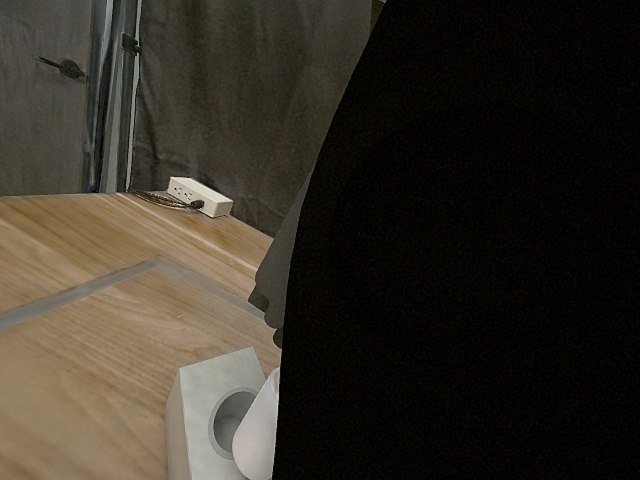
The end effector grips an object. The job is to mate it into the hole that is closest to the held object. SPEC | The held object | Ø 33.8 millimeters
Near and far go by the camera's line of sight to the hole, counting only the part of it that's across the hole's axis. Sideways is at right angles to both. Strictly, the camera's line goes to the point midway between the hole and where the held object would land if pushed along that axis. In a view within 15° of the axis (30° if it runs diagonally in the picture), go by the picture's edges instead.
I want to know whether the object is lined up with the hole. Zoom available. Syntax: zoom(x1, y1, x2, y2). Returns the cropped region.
zoom(170, 310, 340, 480)
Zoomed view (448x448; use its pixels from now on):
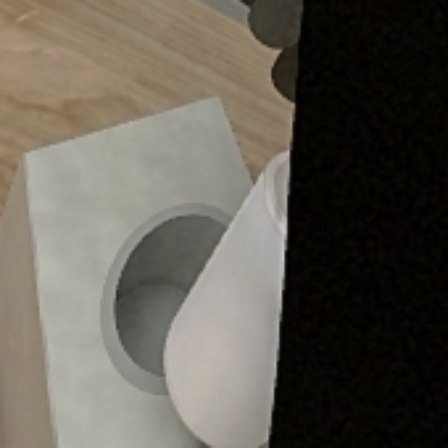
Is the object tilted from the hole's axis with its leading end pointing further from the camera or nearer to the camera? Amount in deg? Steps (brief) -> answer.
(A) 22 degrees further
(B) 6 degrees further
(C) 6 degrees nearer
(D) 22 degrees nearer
If it were straight, the object would be seen about 25° from end-on
It's seen about 47° from end-on
Its upper end leans 47 - 25 = 22° further from the camera, so its leading end points nearer to the camera
Answer: D
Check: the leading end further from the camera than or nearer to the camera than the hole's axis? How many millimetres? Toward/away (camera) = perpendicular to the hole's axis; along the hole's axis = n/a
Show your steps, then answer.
Leading end at [228, 364], hole at [186, 286]
Gap along the axis ≈ 9.7 mm
Pushed straight in, it lands at [215, 384]
Its miss has a component of 52.2 px nearer to the camera
Scale that way ≈ 5.02 px/mm
Offset = 52.2 / 5.02 = 10.4 mm
Answer: nearer, 10.4 mm
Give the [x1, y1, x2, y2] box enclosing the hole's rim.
[114, 214, 249, 377]
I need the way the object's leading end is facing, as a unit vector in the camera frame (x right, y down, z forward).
[-0.52, 0.85, -0.05]
